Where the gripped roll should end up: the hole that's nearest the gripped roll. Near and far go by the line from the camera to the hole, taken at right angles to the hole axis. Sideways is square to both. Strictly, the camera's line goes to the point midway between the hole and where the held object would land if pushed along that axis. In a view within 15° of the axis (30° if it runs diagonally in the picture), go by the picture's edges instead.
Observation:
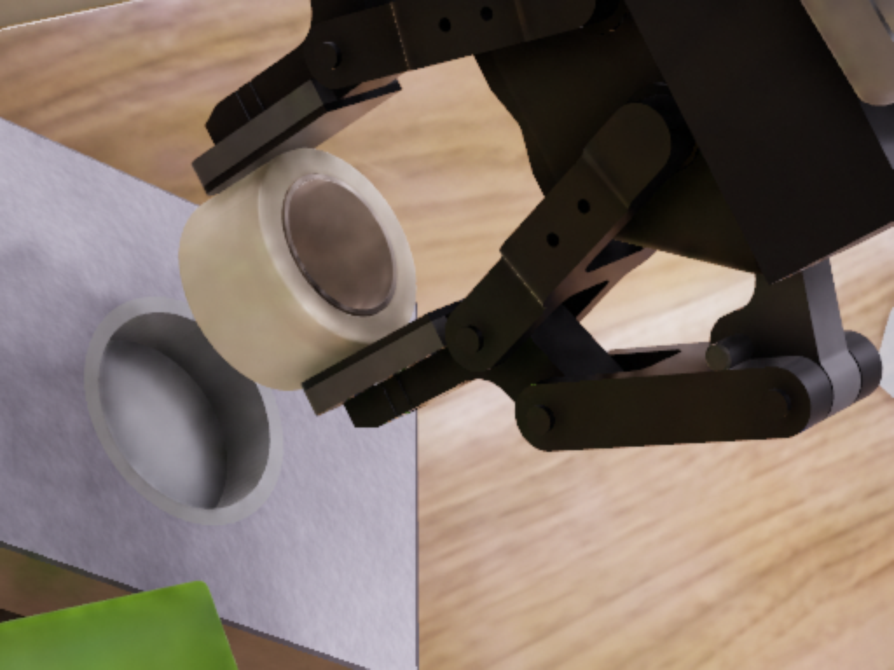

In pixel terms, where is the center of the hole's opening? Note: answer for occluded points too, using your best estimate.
(186, 409)
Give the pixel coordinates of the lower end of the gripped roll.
(257, 294)
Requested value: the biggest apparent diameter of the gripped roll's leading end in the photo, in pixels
211 px
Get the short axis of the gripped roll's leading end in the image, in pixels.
131 px
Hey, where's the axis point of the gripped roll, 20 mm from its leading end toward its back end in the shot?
(330, 250)
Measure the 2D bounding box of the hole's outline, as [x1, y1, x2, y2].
[98, 312, 270, 508]
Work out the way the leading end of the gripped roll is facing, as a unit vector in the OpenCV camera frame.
[-0.71, 0.40, 0.58]
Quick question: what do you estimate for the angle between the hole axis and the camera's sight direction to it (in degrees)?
44.8°
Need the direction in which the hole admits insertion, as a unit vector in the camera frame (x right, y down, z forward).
[-0.66, 0.39, 0.64]
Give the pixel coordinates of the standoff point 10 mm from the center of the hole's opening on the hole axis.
(217, 389)
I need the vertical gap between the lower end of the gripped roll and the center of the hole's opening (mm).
28 mm
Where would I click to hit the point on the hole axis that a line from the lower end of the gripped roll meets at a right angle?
(276, 352)
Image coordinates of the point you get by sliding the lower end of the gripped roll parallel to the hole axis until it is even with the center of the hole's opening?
(168, 353)
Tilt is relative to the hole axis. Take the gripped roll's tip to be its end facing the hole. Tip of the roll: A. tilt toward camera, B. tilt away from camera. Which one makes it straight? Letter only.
B
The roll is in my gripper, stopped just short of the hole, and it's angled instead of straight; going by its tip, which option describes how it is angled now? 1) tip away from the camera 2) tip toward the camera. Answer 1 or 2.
2
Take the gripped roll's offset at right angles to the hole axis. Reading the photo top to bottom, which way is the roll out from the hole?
Toward the top
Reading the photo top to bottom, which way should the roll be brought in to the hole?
Toward the bottom
